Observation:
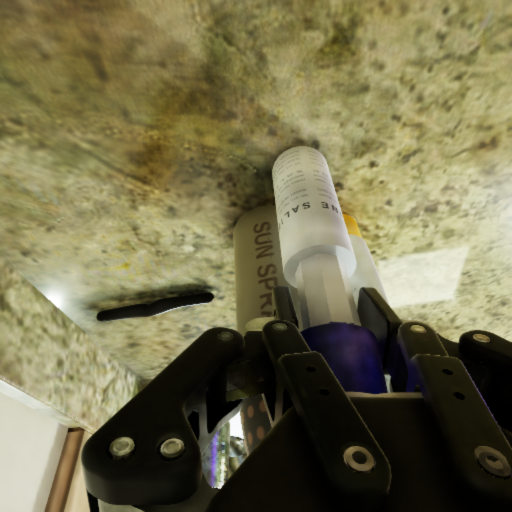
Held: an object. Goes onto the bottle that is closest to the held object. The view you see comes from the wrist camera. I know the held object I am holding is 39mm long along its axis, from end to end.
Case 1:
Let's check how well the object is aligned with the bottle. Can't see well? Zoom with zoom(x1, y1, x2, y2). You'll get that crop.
zoom(260, 300, 390, 430)
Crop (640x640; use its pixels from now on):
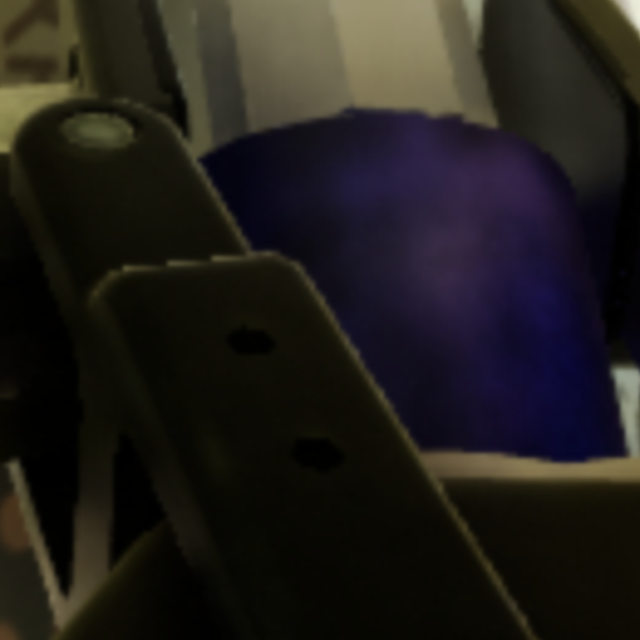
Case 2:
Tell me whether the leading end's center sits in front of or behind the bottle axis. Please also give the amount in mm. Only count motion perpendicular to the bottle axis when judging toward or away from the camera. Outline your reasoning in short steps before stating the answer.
Leading end at [356, 219], bottle at [362, 180]
Gap along the axis ≈ 3.2 mm
Pushed straight on, it lands at [349, 184]
Its miss has a component of 2.6 px away from the viewer
Scale that way ≈ 5.83 px/mm
Offset = 2.6 / 5.83 = 0.4 mm
So: Behind, 0.4 mm
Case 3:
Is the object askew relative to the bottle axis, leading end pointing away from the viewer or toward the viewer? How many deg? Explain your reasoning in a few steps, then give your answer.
If it were straight, the object would be seen about 63° from end-on
It's seen about 63° from end-on
Its back end leans 63 - 63 = 0°
So: 0°
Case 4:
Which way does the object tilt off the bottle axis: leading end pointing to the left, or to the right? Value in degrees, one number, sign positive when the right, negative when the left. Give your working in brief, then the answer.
Leading end at [356, 219]
10 mm back along its center line: [371, 334]
If it were straight, that would be at [379, 333]
The difference has a component of 7.3 px to the left
At about 12.77 px/mm, that's 7.3 / 12.77 = 0.6 mm
Its back end leans asin(0.6 / 10) = 3° that way, so its leading end points to the right
So: 3
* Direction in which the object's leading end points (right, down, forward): [0.01, -0.75, 0.66]
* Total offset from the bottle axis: 1.2 mm
